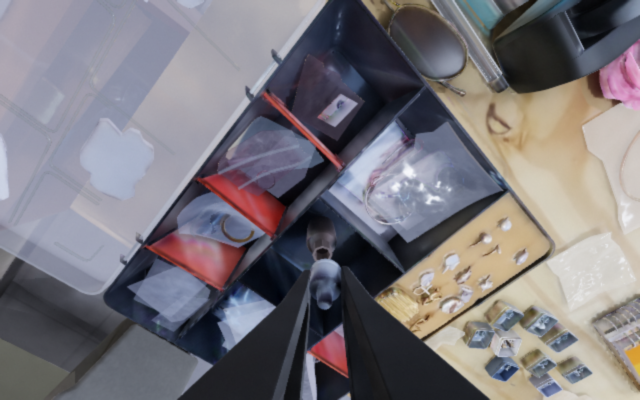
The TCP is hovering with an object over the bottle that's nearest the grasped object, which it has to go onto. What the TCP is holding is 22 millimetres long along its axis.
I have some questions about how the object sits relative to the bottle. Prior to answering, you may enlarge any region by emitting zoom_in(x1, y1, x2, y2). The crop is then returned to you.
zoom_in(270, 210, 380, 320)
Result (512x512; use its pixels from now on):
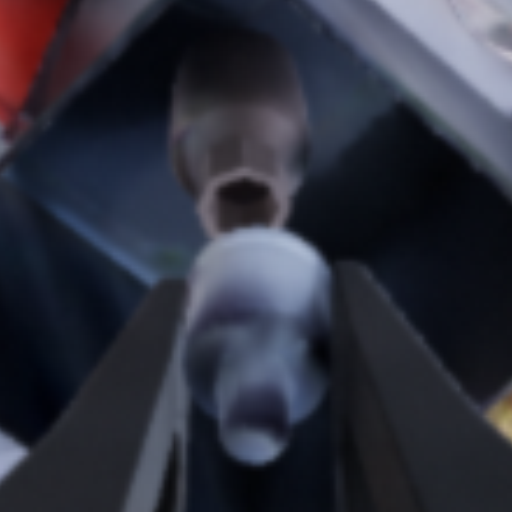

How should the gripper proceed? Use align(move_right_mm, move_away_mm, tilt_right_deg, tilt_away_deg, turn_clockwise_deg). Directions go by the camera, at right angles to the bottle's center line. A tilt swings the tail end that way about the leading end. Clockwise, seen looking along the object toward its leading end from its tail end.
align(-1.8, 3.8, 4, 1, 0)

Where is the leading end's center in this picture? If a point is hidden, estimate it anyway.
(261, 290)

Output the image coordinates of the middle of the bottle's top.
(243, 208)

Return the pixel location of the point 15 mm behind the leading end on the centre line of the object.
(257, 387)

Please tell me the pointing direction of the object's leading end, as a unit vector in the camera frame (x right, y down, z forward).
[0.05, -0.31, 0.95]

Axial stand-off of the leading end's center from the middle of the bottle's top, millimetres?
22.0 mm

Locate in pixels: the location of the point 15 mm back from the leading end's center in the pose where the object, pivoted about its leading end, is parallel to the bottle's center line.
(267, 389)

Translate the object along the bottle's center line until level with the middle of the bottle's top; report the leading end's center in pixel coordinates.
(255, 183)
